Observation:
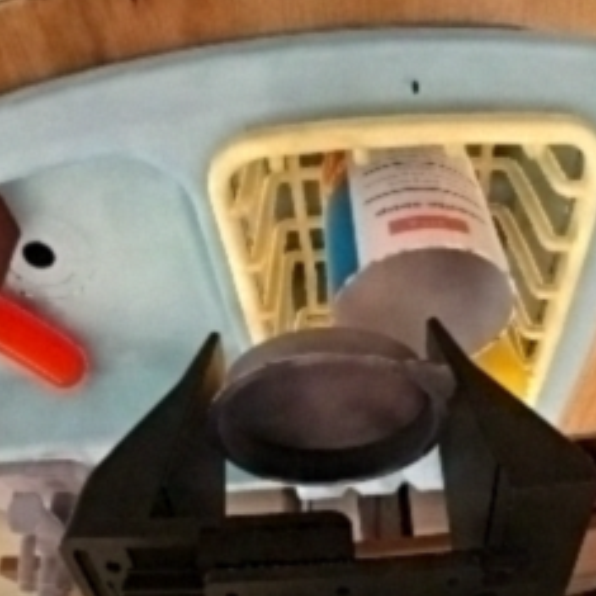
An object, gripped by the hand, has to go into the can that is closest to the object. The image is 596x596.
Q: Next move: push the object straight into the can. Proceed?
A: Not yet. Move the object 32 mm to the right and 9 mm away from the viewer. Then slide it straight in.

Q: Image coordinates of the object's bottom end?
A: (326, 396)

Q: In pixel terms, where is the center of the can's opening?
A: (424, 315)

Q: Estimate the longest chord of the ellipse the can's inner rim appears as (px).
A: 182

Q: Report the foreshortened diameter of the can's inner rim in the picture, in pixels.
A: 121

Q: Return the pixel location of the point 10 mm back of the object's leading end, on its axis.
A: (328, 426)

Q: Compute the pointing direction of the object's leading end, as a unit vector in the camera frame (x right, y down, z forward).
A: [-0.06, -0.83, 0.55]

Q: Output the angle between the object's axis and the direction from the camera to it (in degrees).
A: 55

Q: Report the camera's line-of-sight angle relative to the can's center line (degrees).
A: 49

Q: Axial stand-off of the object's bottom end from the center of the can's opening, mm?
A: 33 mm

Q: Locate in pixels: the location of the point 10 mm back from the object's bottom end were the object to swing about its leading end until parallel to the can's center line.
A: (328, 426)

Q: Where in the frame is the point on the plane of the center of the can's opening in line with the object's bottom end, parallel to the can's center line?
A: (322, 309)
